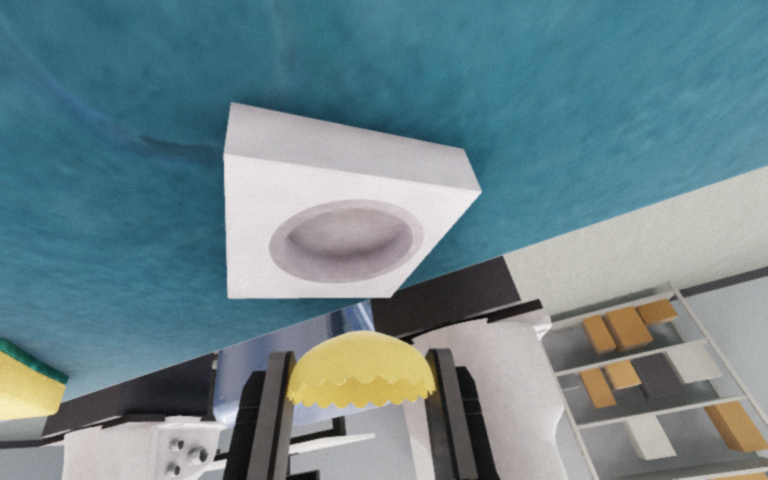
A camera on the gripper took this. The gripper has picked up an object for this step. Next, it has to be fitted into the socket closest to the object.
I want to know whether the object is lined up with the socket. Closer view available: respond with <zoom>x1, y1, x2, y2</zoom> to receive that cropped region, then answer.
<zoom>200, 180, 480, 460</zoom>
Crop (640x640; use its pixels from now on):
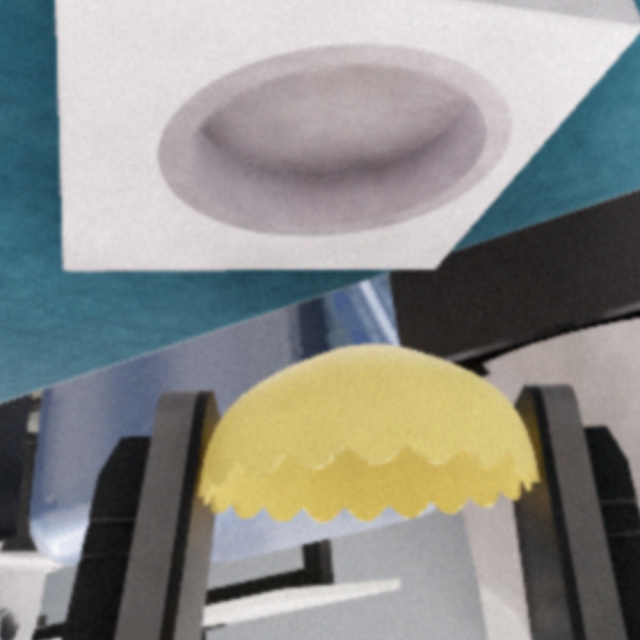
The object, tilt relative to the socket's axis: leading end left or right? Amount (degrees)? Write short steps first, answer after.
Leading end at [367, 360]
20 mm back along its center line: [371, 499]
If it were straight, that would be at [385, 498]
The difference has a component of 14.0 px left
At about 7.01 px/mm, that's 14.0 / 7.01 = 2.0 mm
Its rear end leans asin(2.0 / 20) = 6° that way, so its leading end points right
Answer: 6° right
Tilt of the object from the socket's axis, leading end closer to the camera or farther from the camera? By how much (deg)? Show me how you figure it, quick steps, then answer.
If it were straight, the object would be seen about 74° from end-on
It's seen about 72° from end-on
Its rear end leans 74 - 72 = 2° closer to the camera, so its leading end points farther from the camera
Answer: 2° farther
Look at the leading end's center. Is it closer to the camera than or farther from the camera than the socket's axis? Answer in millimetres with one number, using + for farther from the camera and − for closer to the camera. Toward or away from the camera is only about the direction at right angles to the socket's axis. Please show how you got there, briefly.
Leading end at [367, 360], socket at [341, 157]
Gap along the axis ≈ 30.5 mm
Pushed straight in, it lands at [346, 193]
Its miss has a component of 35.6 px farther from the camera
Scale that way ≈ 2.9 px/mm
Offset = 35.6 / 2.9 = 12.3 mm
Answer: 12.3
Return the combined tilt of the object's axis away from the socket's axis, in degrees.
6
